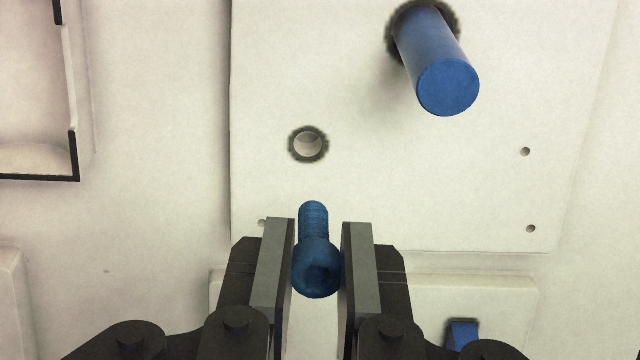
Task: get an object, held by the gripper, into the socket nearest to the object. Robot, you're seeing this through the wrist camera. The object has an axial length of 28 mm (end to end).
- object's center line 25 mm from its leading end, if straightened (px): (317,270)
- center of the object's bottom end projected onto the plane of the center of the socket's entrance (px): (307,136)
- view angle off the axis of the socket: 27.2°
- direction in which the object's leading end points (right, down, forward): [-0.04, -0.50, 0.86]
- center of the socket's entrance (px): (307,144)

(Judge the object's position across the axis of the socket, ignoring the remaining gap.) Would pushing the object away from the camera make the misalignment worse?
No

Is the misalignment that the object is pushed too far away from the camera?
No

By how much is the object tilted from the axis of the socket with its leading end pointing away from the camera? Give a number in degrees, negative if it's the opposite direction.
-0.2
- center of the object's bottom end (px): (313,212)
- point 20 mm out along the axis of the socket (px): (309,176)
